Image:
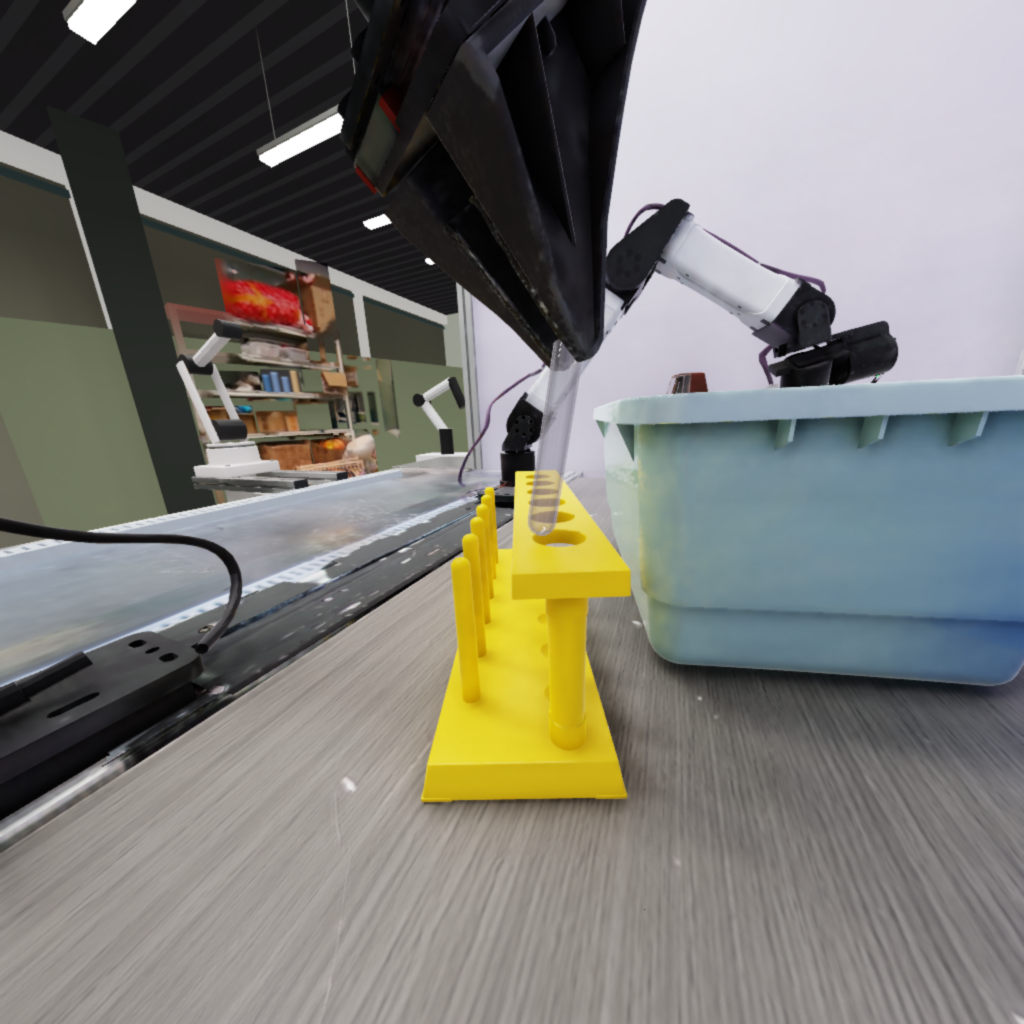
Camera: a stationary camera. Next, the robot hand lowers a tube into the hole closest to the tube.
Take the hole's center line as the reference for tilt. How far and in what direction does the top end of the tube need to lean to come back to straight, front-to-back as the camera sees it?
11° toward the camera
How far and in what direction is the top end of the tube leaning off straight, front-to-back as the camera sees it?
11° away from the camera
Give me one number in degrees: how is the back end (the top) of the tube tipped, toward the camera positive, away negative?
-11°
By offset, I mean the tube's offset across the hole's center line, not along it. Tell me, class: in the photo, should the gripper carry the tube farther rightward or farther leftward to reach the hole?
It should carry it farther rightward.
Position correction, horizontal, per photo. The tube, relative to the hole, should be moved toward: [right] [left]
Right
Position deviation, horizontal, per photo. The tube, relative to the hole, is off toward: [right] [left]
Left
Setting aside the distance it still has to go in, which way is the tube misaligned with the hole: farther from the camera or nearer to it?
Nearer
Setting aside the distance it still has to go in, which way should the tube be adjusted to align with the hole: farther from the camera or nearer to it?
Farther
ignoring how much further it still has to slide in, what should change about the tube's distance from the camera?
make it farther
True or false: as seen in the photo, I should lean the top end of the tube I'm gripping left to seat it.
True
